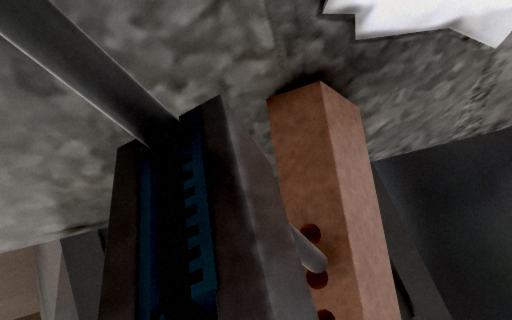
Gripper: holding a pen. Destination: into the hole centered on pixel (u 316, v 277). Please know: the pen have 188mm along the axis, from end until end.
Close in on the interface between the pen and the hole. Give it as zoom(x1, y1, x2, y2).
zoom(280, 220, 380, 320)
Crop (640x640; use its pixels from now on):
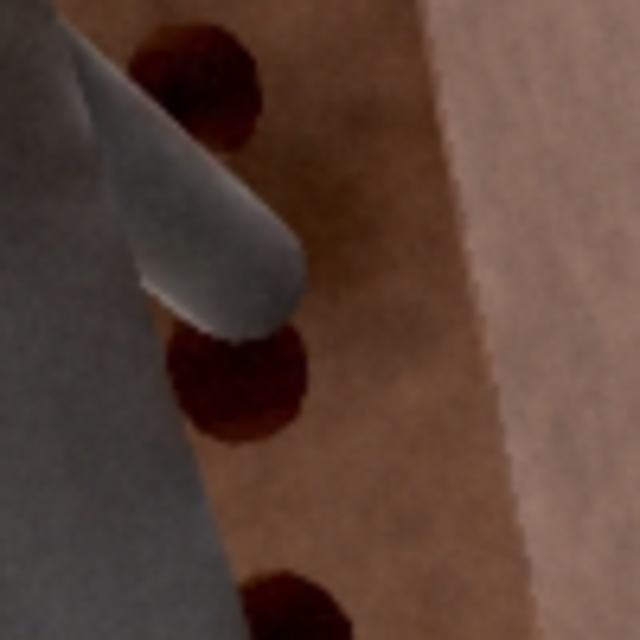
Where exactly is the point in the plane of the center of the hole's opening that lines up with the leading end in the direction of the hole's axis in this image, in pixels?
(284, 278)
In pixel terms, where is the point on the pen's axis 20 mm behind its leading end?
(142, 192)
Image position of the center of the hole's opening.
(236, 367)
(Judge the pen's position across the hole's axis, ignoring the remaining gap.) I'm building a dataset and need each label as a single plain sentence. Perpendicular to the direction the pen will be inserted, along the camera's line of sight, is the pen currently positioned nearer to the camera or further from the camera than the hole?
It is positioned nearer to the camera.
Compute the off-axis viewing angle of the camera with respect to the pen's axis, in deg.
21°
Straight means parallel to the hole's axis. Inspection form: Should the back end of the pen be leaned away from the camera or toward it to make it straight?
The back end should be leaned 9° away from the camera.
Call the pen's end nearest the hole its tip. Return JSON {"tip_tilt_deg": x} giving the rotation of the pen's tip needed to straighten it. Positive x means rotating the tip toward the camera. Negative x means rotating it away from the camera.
{"tip_tilt_deg": 9}
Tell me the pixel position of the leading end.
(251, 283)
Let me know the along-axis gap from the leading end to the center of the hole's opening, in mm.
5.1 mm
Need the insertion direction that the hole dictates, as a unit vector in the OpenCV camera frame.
[0.50, 0.13, 0.86]
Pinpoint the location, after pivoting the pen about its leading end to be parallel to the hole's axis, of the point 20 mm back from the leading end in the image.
(101, 307)
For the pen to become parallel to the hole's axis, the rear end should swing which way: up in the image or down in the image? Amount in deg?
Down, 15°
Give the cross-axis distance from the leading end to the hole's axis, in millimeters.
6.0 mm
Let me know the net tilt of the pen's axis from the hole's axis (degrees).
18°
